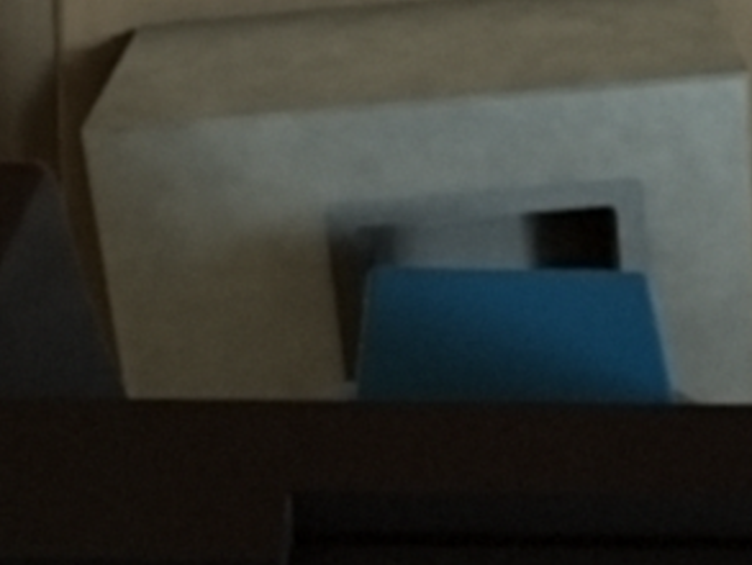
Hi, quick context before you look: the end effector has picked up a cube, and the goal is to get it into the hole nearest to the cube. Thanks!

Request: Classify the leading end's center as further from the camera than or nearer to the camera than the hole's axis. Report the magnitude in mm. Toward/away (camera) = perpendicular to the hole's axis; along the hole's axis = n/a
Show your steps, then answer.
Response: Leading end at x=505, y=385, hole at x=496, y=331
Gap along the axis ≈ 24.4 mm
Pushed straight in, it lands at x=499, y=265
Its miss has a component of 65.0 px nearer to the camera
Scale that way ≈ 7.1 px/mm
Offset = 65.0 / 7.1 = 9.2 mm
Final answer: nearer, 9.2 mm

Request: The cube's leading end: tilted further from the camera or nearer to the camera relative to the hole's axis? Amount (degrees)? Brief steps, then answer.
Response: Leading end at x=505, y=385
10 mm back along its center line: x=507, y=446
If it were straight, that would be at x=508, y=445
The difference has a component of 1.1 px further from the camera
At about 8.5 px/mm, that's 1.1 / 8.5 = 0.1 mm
Its rear end leans asin(0.1 / 10) = 1° that way, so its leading end points nearer to the camera
Final answer: nearer, 1°

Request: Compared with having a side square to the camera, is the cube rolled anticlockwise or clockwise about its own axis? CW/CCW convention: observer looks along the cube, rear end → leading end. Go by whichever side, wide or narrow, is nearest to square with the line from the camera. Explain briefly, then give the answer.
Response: Across its leading end, its midline runs from x=368, y=383 to x=641, y=388
Square to the camera, that would run from x=368, y=390 to x=642, y=380
So it's rolled about 4° clockwise
Final answer: clockwise

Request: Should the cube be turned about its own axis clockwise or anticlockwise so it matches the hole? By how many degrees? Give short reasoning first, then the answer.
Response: Across its leading end, its midline runs from x=368, y=383 to x=641, y=388
Matched to the hole, that would run from x=369, y=396 to x=641, y=374
So it's rolled about 7° clockwise
Final answer: anticlockwise, 7°
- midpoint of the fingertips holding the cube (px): x=496, y=419
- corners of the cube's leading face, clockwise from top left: x=369, y=262, x=649, y=267, x=635, y=503, x=367, y=498
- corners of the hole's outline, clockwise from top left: x=353, y=226, x=616, y=204, x=633, y=431, x=381, y=452
